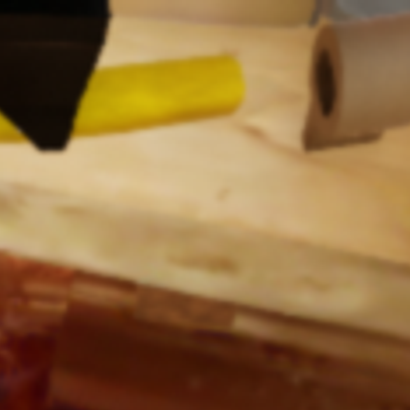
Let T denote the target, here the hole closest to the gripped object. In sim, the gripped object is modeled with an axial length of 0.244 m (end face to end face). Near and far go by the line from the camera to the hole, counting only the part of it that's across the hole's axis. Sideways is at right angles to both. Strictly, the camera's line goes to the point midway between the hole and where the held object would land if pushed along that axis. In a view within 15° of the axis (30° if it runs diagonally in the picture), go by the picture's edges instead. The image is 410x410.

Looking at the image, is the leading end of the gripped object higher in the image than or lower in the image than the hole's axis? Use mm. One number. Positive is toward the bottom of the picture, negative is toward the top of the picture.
-4.5

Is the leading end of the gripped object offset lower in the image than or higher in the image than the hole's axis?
higher

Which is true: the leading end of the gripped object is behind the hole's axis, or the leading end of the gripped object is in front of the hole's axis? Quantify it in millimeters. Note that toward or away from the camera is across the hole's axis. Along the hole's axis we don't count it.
Hard to tell from this view: somewhere between 18.0 mm in front and 1.0 mm behind. I'd look again from closer, or from another side.

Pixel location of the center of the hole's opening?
[325, 83]

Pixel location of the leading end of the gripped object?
[241, 83]

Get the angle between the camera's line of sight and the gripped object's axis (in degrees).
76

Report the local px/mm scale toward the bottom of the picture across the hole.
2.6

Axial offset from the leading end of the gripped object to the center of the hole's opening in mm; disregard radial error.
38.1 mm

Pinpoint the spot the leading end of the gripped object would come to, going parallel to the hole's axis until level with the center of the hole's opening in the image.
[328, 70]
